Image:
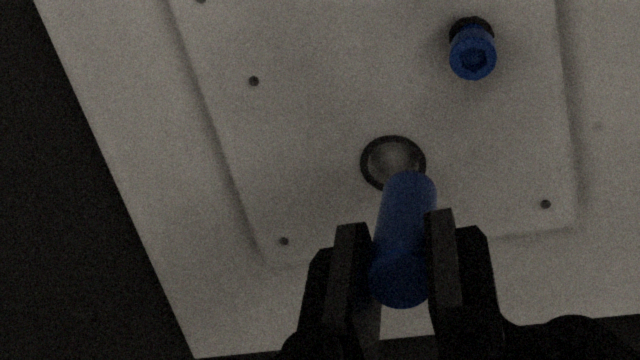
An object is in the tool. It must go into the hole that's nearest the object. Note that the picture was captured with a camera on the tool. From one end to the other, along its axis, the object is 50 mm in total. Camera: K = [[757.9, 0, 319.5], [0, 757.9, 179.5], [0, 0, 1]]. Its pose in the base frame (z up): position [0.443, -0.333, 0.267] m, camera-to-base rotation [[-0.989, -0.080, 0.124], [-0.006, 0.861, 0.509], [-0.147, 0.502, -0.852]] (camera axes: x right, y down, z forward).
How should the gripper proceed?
Swing the object's rear end 8° away from the camera, pivoting on its leading end. Shift the object 6.2 mm left and 5.0 mm away from the camera. Then slide it straight in.
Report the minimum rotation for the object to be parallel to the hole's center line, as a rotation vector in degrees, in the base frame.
[-8, 0, 0]
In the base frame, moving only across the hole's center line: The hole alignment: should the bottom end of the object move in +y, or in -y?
+y
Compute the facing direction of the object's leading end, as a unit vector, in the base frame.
[0.00, 0.14, -0.99]
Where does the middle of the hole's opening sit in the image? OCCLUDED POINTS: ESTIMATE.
[392, 164]
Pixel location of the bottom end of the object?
[409, 194]
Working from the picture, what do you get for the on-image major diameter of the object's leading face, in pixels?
55 px
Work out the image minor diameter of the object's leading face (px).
50 px
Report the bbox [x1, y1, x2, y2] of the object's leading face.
[382, 169, 437, 219]
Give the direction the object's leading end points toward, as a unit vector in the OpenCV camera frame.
[0.14, -0.38, 0.91]
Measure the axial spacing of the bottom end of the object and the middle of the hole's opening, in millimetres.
25.5 mm
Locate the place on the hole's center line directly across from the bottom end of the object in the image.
[387, 206]
